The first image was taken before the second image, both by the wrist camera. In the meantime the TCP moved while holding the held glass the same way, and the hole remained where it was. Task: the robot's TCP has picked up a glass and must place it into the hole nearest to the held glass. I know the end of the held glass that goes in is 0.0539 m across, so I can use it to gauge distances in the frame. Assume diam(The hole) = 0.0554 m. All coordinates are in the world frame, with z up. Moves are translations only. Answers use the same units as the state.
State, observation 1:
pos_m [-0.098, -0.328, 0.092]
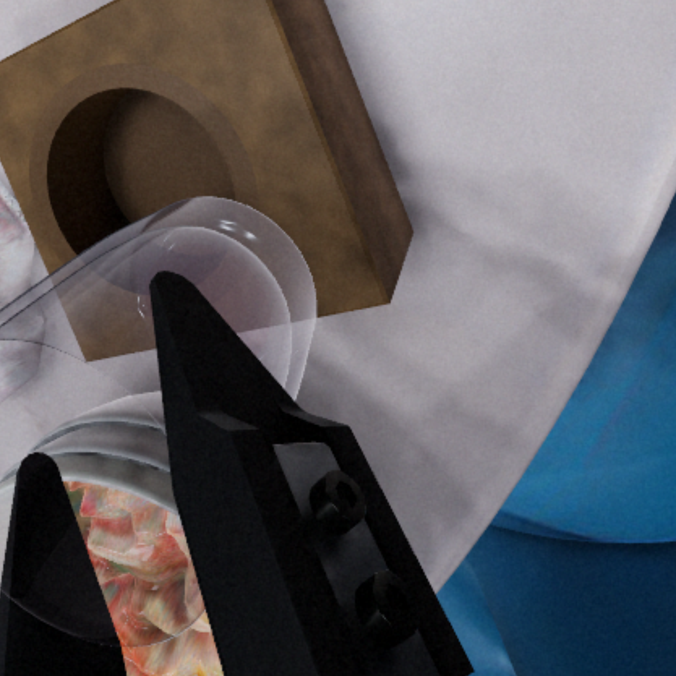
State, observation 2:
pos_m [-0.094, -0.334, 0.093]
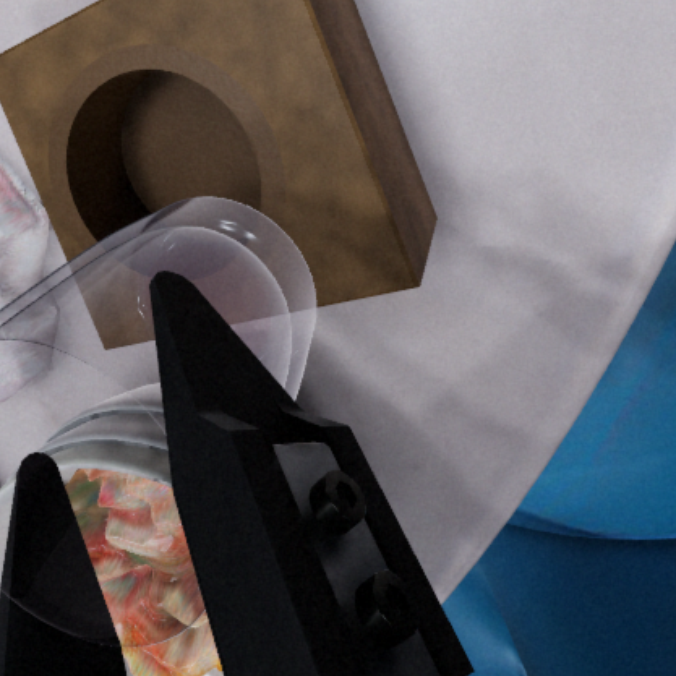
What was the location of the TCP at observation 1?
[-0.098, -0.328, 0.092]

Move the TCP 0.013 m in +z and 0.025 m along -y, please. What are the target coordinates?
[-0.094, -0.359, 0.106]
